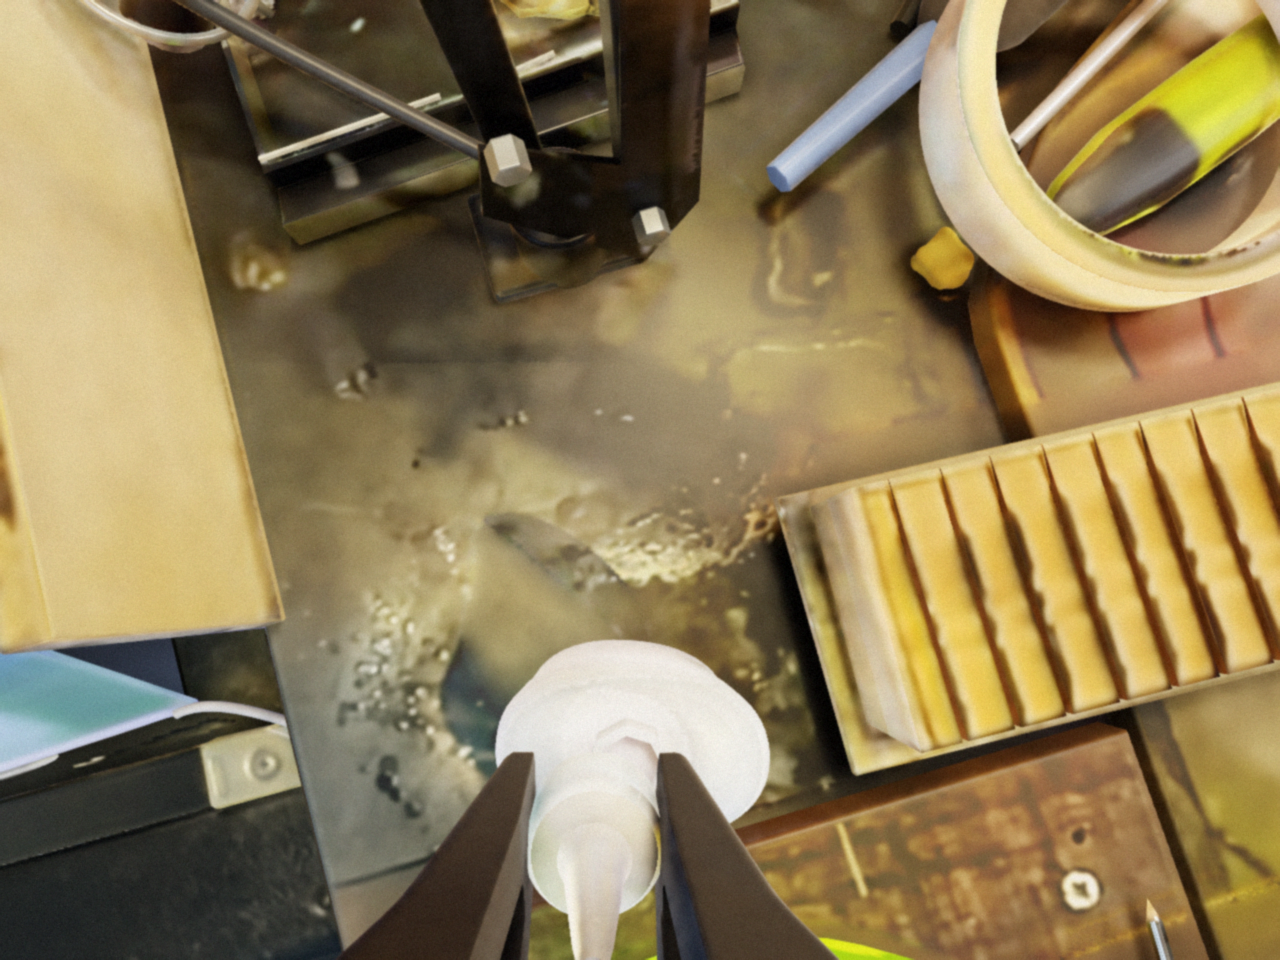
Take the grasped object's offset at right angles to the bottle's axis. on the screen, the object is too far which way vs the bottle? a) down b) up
a

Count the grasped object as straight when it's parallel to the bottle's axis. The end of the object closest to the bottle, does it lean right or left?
It leans left.

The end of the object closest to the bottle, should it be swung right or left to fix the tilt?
It should be swung right.

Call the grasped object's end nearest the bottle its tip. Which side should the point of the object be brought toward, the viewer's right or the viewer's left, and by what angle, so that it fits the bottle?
The viewer's right, 2°

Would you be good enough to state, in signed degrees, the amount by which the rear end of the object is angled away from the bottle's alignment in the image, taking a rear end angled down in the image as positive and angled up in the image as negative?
+6°

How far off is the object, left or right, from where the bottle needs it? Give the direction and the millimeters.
4 mm left

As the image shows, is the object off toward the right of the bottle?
No

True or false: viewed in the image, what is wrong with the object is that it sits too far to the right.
False
